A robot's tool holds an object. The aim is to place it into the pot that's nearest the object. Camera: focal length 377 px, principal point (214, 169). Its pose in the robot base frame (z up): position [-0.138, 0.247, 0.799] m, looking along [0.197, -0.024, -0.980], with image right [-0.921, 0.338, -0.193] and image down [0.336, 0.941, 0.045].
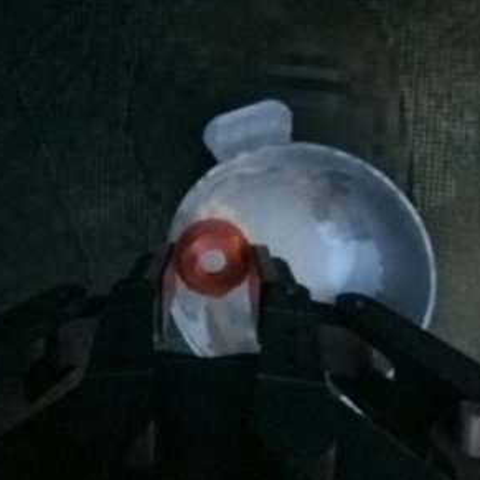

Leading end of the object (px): (212, 257)
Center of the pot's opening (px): (290, 275)
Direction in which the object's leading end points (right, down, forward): [0.01, -0.03, 1.00]
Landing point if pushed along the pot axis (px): (216, 251)
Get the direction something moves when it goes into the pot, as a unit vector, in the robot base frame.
[0.00, 0.00, -1.00]
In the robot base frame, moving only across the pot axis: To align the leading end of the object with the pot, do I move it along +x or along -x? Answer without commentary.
-x
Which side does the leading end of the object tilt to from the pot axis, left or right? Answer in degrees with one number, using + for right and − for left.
-10
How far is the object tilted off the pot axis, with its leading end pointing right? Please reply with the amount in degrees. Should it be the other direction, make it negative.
-10
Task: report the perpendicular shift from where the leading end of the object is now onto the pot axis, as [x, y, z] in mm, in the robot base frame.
[-27.4, 19.4, 0.0]
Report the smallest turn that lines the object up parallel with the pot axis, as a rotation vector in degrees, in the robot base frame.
[3, 10, 0]
